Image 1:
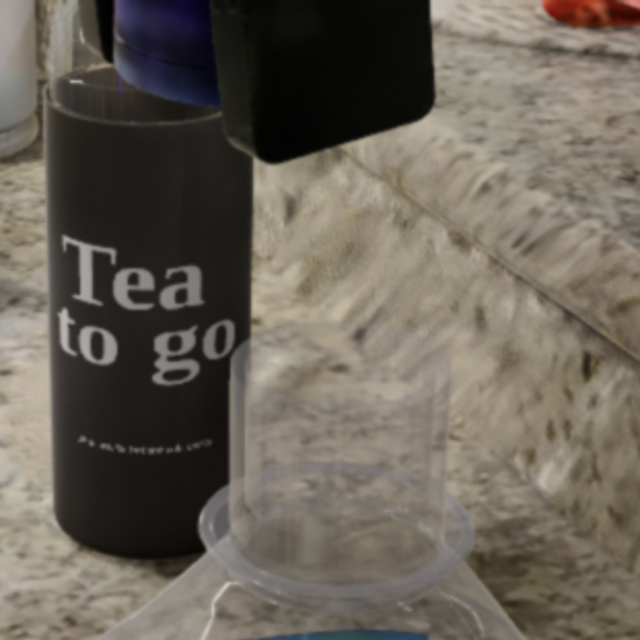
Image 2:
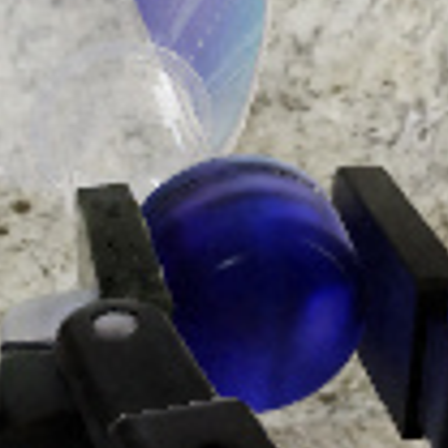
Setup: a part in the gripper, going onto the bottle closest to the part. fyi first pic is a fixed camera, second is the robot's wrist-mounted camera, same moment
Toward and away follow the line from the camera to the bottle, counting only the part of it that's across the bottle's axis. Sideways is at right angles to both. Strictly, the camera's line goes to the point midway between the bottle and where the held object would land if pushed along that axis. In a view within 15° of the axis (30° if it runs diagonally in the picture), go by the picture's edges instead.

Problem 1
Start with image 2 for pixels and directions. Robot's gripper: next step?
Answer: Shift the part 0.9 cm left and 0.5 cm to the far side. Then slide it straight on.
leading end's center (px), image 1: (254, 64)
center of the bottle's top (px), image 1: (341, 363)
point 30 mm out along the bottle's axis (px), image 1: (350, 111)
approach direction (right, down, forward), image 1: [0.01, 0.90, 0.44]
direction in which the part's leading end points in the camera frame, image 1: [0.01, 0.89, 0.45]
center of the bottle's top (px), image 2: (139, 182)
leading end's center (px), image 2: (231, 251)
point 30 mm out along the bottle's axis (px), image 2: (171, 285)
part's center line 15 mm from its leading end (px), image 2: (254, 313)
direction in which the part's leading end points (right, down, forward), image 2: [-0.05, -0.46, 0.89]
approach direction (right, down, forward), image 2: [-0.05, -0.46, 0.89]
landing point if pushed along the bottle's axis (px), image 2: (185, 136)
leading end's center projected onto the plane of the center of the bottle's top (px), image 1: (249, 352)
